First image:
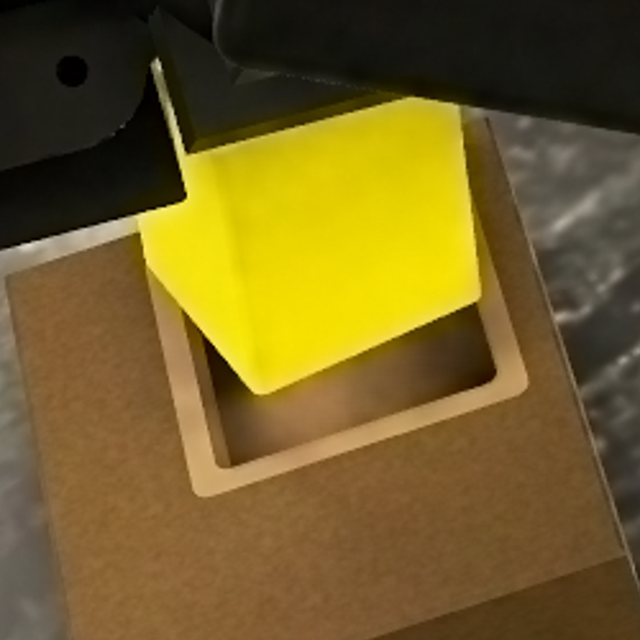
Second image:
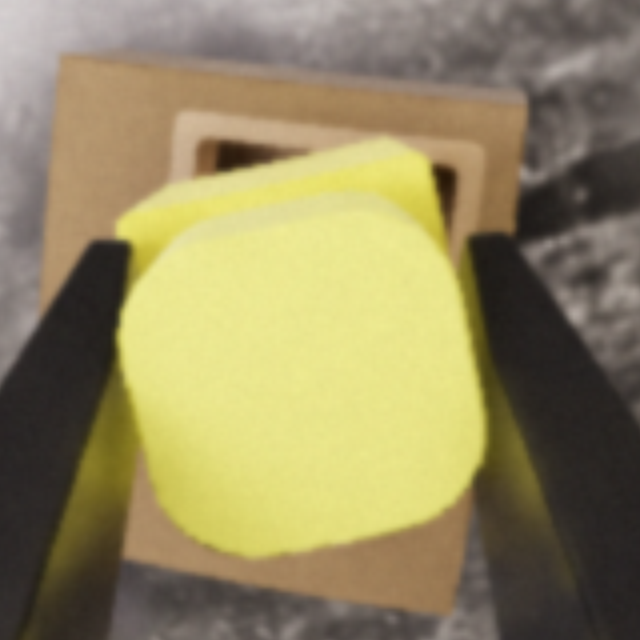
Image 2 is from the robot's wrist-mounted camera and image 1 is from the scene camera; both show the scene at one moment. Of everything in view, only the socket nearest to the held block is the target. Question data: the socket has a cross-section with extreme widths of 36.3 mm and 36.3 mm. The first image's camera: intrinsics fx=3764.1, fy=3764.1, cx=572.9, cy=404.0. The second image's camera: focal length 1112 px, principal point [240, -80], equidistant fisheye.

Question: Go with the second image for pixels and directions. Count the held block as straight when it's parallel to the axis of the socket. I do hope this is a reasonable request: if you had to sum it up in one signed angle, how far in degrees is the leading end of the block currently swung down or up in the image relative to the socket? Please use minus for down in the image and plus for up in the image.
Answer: -4°

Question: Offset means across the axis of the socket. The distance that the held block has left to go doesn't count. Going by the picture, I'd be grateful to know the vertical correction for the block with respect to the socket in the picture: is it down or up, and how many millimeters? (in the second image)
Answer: Down, 1.9 mm

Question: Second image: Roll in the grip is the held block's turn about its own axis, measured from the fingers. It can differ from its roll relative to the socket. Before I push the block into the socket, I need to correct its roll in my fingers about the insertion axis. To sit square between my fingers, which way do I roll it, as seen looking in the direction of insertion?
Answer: Clockwise

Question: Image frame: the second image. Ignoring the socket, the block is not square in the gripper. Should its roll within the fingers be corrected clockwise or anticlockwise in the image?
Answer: Clockwise

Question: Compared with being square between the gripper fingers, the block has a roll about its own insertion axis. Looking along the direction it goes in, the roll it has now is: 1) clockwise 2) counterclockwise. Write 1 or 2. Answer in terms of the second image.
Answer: 2

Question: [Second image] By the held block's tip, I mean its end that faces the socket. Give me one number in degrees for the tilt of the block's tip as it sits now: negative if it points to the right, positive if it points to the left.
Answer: +10°

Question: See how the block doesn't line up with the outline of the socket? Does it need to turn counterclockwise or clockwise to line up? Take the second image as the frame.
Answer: clockwise

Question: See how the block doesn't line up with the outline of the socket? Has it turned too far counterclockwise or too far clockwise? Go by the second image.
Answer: counterclockwise

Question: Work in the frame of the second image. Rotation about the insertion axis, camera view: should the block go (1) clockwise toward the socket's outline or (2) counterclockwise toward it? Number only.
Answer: 1
